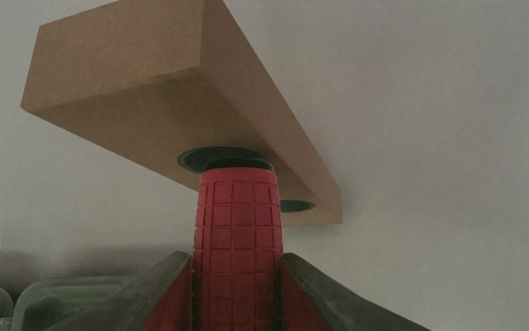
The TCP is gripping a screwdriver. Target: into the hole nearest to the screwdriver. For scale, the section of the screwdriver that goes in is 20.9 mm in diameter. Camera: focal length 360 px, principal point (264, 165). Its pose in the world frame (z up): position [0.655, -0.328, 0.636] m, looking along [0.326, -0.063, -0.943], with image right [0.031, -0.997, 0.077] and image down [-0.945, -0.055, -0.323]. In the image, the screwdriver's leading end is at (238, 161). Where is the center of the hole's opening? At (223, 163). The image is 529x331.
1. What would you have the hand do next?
Tilt the screwdriver's tail end 7 degrees to the near side, pivoting on its leading end. Move the screwdriver 4.1 mm left and 10.4 mm to the far side. Then slide it straight in.
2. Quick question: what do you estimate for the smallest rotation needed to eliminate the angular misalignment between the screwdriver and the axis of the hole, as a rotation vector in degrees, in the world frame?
[0, 7, -1]
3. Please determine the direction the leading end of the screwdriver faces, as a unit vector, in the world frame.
[0.99, 0.05, 0.12]
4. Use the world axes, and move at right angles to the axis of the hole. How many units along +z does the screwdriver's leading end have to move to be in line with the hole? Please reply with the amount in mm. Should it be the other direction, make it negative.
-10.3
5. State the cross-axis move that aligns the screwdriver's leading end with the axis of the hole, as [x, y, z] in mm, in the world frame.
[-0.2, 4.3, -10.3]
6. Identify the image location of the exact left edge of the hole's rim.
(183, 162)
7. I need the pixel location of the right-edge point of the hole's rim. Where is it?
(262, 164)
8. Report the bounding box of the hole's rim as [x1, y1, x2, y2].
[184, 148, 262, 174]
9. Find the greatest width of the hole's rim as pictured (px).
79 px
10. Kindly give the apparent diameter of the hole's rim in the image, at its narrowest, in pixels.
26 px
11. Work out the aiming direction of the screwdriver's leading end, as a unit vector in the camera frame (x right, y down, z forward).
[-0.01, -0.98, 0.20]
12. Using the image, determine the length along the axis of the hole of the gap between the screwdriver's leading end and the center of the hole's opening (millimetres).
2.9 mm
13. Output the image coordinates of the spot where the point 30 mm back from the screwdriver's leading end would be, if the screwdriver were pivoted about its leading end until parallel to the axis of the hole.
(236, 283)
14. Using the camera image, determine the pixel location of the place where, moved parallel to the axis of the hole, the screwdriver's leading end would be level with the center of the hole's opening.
(239, 150)
